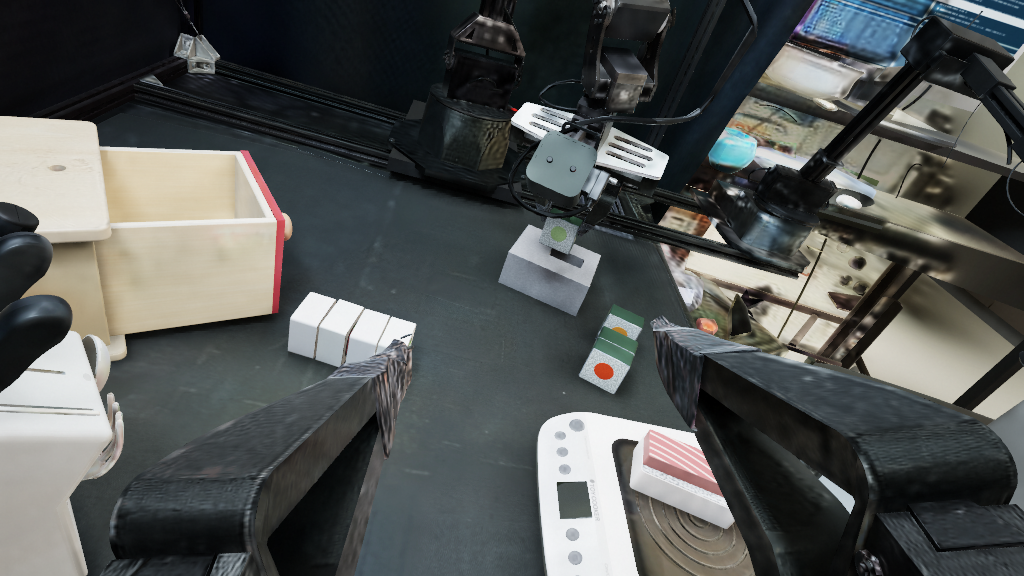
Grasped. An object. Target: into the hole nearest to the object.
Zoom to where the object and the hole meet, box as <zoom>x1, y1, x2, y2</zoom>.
<zoom>490, 190, 610, 310</zoom>
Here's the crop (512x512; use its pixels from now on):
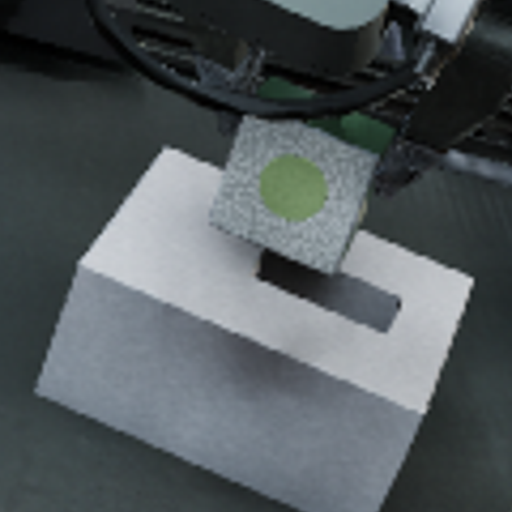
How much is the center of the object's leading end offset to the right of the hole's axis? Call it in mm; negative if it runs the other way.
-17.2
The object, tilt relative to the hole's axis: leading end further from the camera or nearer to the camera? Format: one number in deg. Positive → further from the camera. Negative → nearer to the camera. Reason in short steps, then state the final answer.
If it were straight, the object would be seen about 63° from end-on
It's seen about 64° from end-on
Its rear end leans 64 - 63 = 1° further from the camera, so its leading end points nearer to the camera
Final answer: -1
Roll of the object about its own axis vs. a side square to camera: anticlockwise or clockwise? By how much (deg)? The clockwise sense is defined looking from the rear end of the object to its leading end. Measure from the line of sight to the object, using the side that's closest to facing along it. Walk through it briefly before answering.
Across its leading end, its midline runs from (216, 209) to (342, 263)
Square to the camera, that would run from (214, 211) to (343, 260)
So it's rolled about 5° clockwise
Final answer: 5° clockwise
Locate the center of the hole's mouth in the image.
(327, 287)
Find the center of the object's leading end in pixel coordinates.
(278, 236)
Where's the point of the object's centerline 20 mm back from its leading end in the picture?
(303, 172)
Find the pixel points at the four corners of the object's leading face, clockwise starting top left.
(226, 195), (350, 248), (333, 278), (205, 224)
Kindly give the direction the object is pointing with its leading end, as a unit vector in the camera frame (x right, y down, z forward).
[-0.28, 0.80, 0.54]
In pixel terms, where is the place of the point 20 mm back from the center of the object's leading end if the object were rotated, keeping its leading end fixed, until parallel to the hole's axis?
(304, 173)
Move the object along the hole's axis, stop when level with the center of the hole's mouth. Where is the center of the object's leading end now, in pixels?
(277, 240)
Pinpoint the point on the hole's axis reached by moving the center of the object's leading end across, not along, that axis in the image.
(329, 282)
